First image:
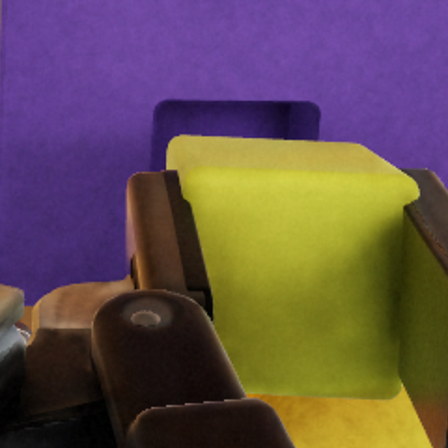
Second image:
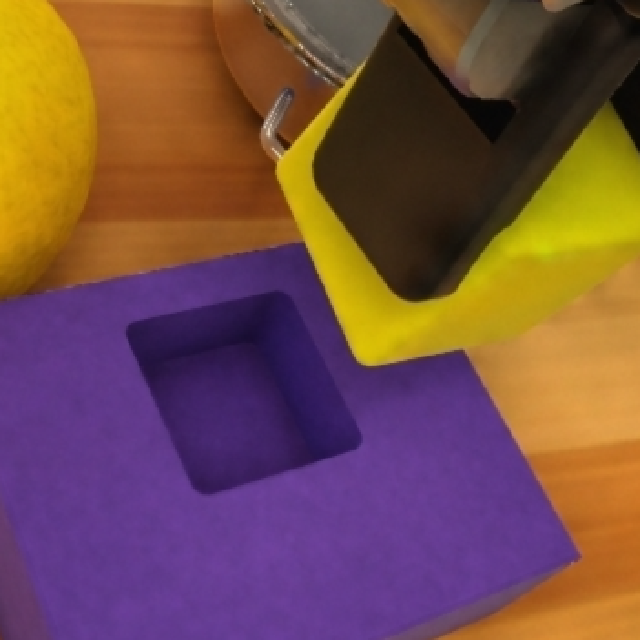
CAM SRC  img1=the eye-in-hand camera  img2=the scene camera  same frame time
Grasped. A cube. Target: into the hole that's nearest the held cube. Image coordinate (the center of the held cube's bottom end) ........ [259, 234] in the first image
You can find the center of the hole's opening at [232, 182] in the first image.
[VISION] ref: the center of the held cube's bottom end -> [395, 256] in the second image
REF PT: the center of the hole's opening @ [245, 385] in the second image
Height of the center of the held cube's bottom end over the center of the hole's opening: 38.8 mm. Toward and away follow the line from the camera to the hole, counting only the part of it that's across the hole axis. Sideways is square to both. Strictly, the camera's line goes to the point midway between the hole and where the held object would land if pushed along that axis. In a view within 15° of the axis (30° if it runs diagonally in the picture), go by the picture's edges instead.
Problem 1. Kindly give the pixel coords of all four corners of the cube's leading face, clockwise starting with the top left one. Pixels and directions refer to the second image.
[265, 167], [430, 158], [518, 341], [354, 374]
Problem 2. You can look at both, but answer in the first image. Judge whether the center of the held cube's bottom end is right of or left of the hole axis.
Left
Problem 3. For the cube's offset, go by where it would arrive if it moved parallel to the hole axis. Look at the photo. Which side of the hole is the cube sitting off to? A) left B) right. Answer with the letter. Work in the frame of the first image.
A
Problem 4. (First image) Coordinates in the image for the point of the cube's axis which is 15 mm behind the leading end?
[277, 259]
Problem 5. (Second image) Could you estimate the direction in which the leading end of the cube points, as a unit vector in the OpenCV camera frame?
[-0.47, 0.44, 0.77]
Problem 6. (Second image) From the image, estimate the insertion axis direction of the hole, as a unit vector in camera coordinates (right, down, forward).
[-0.32, 0.51, 0.80]
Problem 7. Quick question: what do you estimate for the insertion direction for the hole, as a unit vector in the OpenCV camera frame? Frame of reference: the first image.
[-0.10, -0.25, 0.96]
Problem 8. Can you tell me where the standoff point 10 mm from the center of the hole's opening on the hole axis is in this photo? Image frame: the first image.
[247, 200]
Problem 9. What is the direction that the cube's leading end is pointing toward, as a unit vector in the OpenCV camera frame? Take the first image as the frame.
[0.03, -0.14, 0.99]
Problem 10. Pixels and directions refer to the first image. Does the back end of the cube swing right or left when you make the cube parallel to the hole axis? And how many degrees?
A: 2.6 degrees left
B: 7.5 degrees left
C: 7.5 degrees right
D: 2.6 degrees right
C
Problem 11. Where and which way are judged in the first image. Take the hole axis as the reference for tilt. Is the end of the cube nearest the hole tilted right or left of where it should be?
right
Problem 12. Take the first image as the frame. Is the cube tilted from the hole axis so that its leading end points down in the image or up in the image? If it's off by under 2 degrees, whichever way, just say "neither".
Down
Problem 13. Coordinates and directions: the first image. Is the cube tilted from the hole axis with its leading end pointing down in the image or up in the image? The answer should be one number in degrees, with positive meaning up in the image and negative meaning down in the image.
-6.5
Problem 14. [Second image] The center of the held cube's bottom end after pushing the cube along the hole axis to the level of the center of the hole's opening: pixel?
[291, 398]
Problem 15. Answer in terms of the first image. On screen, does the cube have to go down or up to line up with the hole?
Down
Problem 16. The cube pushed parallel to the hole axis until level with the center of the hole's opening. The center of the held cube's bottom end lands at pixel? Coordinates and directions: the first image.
[198, 160]
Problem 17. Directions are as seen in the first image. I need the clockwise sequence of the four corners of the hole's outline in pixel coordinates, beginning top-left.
[154, 99], [321, 101], [306, 261], [143, 262]
